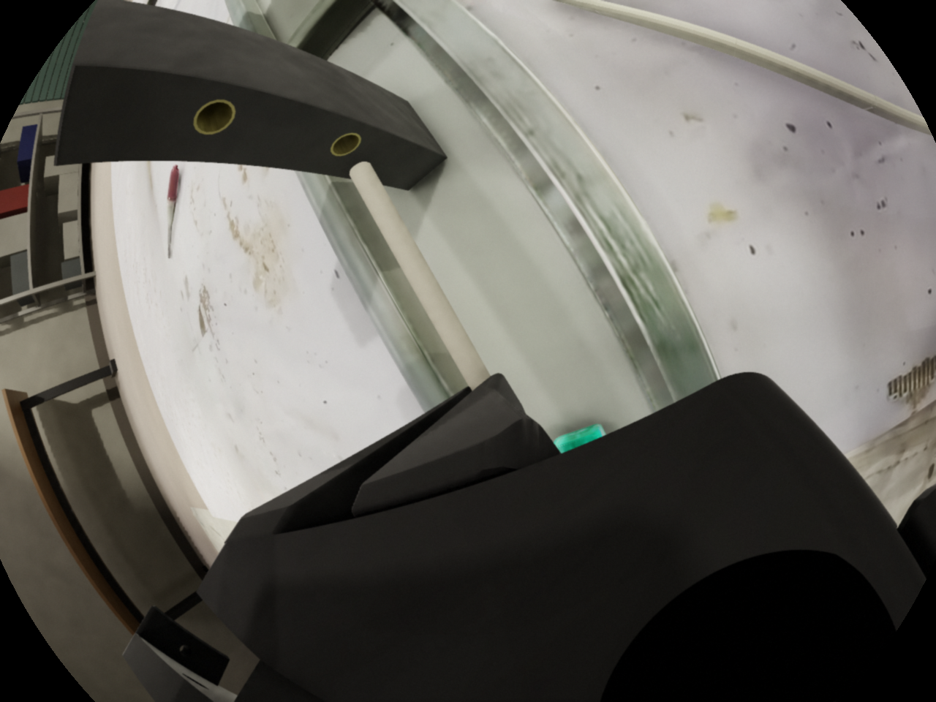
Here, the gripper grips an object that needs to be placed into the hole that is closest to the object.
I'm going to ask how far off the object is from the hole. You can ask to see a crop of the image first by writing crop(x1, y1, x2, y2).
crop(280, 60, 450, 230)
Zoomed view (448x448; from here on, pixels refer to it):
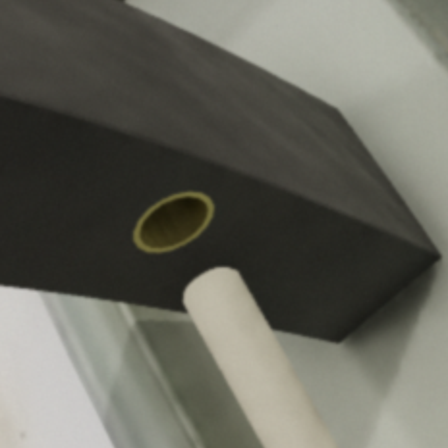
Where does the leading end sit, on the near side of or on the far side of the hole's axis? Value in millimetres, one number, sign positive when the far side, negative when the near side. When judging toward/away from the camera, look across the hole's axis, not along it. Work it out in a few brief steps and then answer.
Leading end at (208, 283), hole at (174, 222)
Gap along the axis ≈ 17.6 mm
Pushed straight in, it lands at (154, 187)
Its miss has a component of 40.8 px to the near side
Scale that way ≈ 4.62 px/mm
Offset = 40.8 / 4.62 = 8.8 mm
=> -8.8
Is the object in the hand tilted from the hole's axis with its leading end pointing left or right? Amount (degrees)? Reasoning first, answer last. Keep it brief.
Leading end at (208, 283)
10 mm back along its center line: (246, 350)
If it were straight, that would be at (244, 346)
The difference has a component of 0.0 px right
At about 9.03 px/mm, that's 0.0 / 9.03 = 0.0 mm
Its tail end leans asin(0.0 / 10) = 0° that way
=> 0 degrees
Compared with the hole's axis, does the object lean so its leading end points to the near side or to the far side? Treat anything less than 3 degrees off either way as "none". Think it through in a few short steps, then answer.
If it were straight, the object would be seen about 57° from end-on
It's seen about 64° from end-on
Its tail end leans 64 - 57 = 7° to the far side, so its leading end points to the near side
=> near side
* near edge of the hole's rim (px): (163, 203)
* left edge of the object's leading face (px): (181, 299)
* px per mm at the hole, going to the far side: 4.4
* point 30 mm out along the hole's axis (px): (269, 392)
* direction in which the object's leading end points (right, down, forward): [-0.49, -0.86, -0.15]
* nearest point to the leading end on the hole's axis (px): (227, 316)
